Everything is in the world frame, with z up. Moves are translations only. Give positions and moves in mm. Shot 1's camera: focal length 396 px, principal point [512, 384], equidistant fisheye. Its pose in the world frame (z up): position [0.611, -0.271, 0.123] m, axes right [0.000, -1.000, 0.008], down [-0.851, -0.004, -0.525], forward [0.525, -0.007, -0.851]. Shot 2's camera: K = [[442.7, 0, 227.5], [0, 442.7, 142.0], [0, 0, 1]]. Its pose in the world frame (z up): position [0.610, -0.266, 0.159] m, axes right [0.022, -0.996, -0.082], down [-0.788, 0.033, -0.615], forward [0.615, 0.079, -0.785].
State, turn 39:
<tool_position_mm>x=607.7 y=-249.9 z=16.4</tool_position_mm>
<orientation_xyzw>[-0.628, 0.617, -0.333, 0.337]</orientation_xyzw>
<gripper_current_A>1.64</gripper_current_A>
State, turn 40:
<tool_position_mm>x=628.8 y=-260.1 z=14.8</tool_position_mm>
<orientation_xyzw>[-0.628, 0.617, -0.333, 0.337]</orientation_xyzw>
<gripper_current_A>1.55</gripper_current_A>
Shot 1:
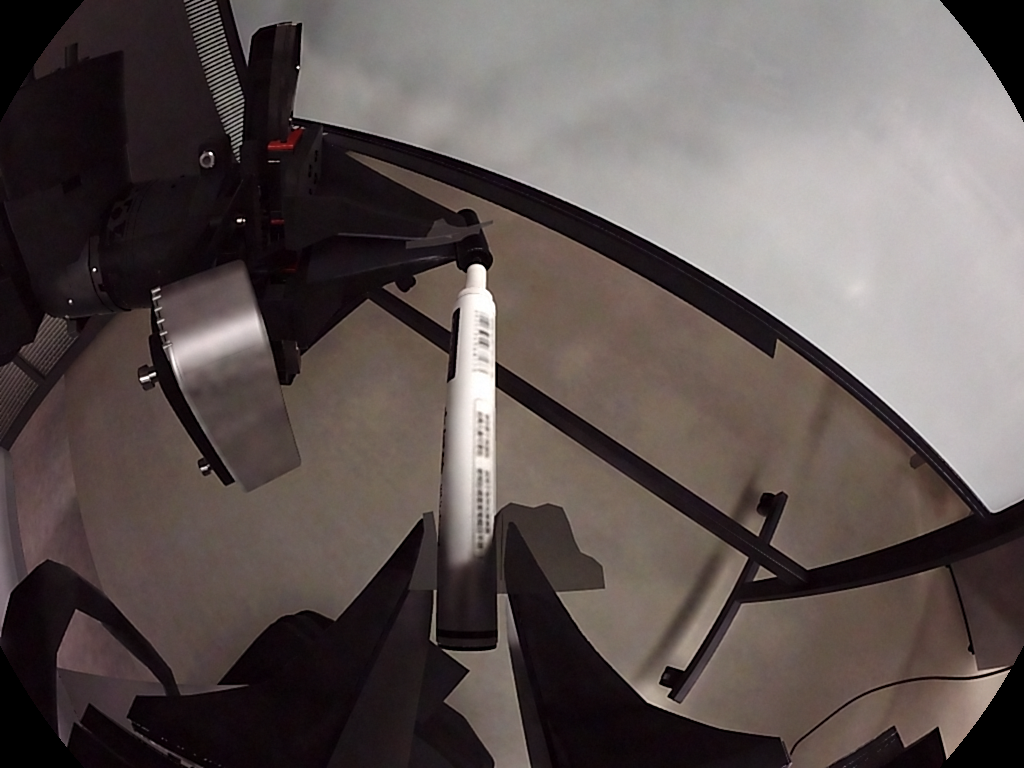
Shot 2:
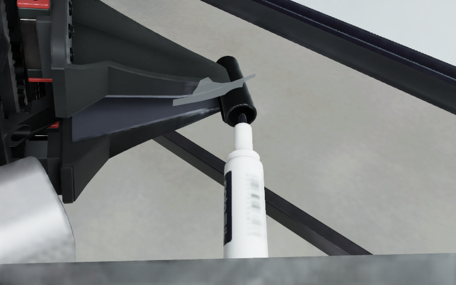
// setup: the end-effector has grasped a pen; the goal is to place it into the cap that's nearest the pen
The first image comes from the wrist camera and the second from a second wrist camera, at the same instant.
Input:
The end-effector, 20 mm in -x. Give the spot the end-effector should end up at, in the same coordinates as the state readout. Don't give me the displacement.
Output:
x=608.8 y=-260.1 z=14.8

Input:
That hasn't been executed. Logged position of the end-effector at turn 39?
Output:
x=607.7 y=-249.9 z=16.4
